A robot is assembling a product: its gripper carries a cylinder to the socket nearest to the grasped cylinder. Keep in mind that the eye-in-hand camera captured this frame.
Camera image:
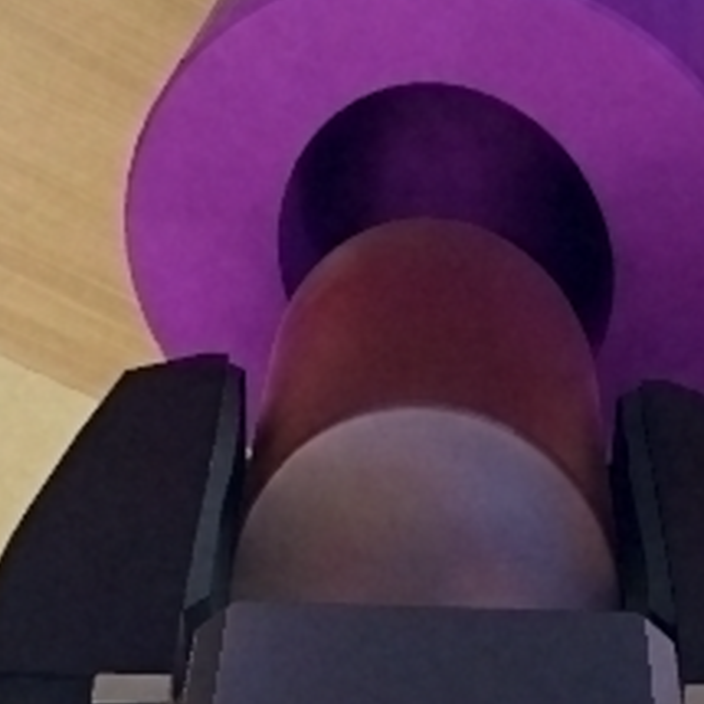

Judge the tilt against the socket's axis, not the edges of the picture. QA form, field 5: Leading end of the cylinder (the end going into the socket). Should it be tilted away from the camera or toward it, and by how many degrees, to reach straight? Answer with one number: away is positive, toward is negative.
-9°

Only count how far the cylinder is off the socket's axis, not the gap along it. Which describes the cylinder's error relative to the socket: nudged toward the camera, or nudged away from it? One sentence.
It's nudged away from the camera.

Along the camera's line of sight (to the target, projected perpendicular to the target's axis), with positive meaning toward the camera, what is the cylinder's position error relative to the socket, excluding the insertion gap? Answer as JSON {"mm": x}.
{"mm": -13.0}

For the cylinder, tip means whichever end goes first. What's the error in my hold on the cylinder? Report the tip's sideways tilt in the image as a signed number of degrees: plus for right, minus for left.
-6°
